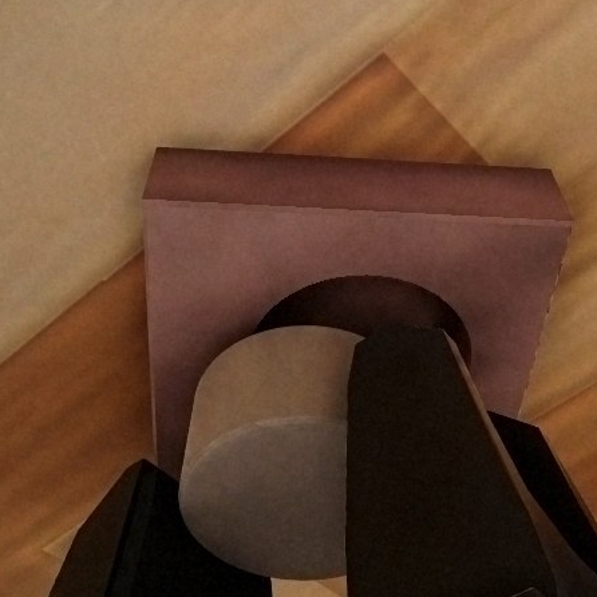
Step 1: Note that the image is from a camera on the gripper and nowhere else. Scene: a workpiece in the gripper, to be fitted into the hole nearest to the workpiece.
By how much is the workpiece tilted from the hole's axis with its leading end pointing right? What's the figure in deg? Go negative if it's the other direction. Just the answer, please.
1

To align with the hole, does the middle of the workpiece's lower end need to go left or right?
right

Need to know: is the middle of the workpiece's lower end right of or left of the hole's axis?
left

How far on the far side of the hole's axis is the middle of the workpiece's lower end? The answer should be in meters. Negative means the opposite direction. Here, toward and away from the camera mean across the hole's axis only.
0.004

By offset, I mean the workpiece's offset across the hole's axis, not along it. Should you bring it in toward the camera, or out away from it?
In toward the camera

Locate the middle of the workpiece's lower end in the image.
(306, 407)

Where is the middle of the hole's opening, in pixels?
(359, 363)

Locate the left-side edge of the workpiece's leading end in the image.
(195, 410)

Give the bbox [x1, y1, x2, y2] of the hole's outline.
[246, 275, 471, 440]

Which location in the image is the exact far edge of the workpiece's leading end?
(311, 481)

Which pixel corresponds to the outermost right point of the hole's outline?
(471, 358)

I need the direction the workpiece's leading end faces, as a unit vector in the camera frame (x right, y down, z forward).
[-0.02, -0.54, 0.84]

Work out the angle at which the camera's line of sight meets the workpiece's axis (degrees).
46

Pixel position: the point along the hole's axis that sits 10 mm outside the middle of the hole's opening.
(364, 426)

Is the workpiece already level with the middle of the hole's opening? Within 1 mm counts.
no

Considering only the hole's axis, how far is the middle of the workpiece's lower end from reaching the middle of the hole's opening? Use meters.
0.003 m

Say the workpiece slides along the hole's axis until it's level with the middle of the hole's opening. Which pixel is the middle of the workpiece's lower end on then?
(306, 386)

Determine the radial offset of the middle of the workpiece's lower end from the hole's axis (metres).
0.008
